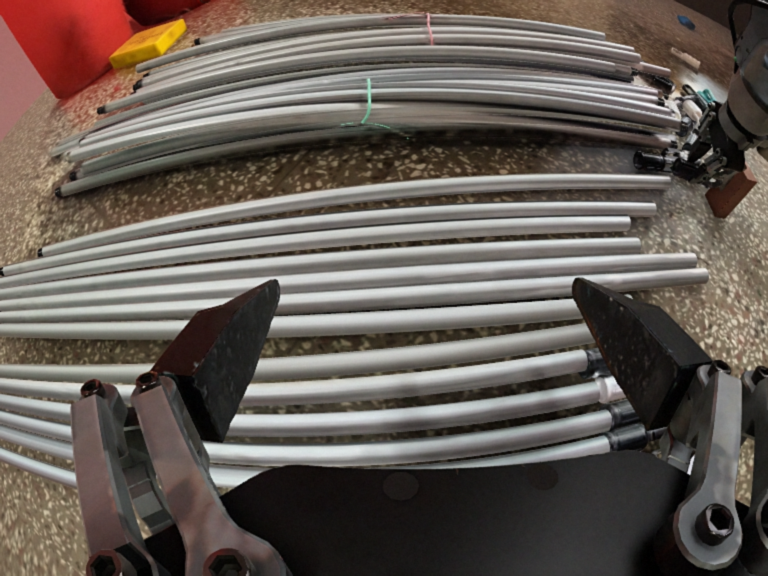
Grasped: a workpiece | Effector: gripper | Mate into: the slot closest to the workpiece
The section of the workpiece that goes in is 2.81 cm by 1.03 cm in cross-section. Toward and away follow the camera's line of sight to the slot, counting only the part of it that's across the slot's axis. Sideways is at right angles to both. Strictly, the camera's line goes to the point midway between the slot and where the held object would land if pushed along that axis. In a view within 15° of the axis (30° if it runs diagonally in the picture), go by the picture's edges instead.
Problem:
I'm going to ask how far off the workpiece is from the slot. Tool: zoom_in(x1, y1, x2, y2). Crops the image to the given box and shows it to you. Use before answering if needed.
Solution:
zoom_in(650, 140, 760, 250)
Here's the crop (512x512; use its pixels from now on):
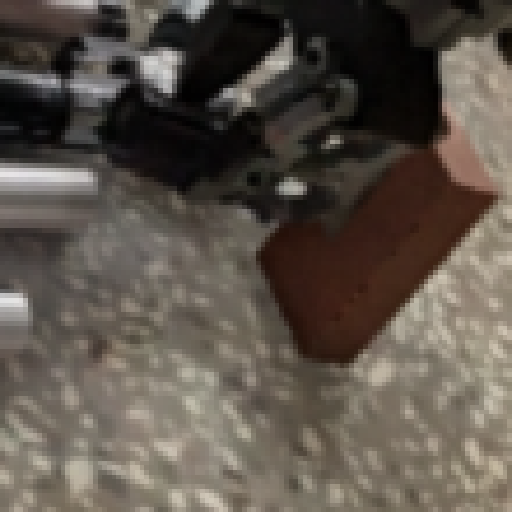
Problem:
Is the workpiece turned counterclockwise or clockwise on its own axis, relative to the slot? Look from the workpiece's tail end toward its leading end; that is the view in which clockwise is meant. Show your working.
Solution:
Across its leading end, its midline runs from (322, 187) to (324, 215)
Matched to the slot, that would run from (319, 190) to (327, 212)
So it's rolled about 18° clockwise
=> Clockwise
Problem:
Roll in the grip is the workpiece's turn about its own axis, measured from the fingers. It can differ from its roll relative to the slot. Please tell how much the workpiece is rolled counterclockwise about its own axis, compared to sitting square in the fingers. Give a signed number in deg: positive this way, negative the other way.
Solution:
2
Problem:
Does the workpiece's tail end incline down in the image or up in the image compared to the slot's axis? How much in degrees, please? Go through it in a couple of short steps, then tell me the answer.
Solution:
Leading end at (323, 201)
50 mm back along its center line: (206, 150)
If it were straight, that would be at (220, 177)
The difference has a component of 23.1 px up in the image
At about 3.24 px/mm, that's 23.1 / 3.24 = 7.1 mm
Its tail end leans asin(7.1 / 50) = 8° that way, so its leading end points down in the image
=> Up, 8°
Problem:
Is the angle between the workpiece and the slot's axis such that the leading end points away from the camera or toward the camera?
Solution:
Toward
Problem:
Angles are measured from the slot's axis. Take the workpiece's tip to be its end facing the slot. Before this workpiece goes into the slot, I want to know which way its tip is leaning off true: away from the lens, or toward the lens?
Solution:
Toward the lens
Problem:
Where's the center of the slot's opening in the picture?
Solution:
(350, 186)
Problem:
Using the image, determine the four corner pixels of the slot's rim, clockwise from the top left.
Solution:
(366, 138), (385, 170), (334, 233), (317, 200)
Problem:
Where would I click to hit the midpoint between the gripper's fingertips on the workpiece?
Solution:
(181, 155)
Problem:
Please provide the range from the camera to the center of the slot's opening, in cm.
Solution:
64.6 cm
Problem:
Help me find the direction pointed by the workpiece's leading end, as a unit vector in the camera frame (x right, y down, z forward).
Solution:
[0.96, 0.23, -0.19]
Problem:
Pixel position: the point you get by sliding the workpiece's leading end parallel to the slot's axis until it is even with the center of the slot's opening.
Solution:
(352, 208)
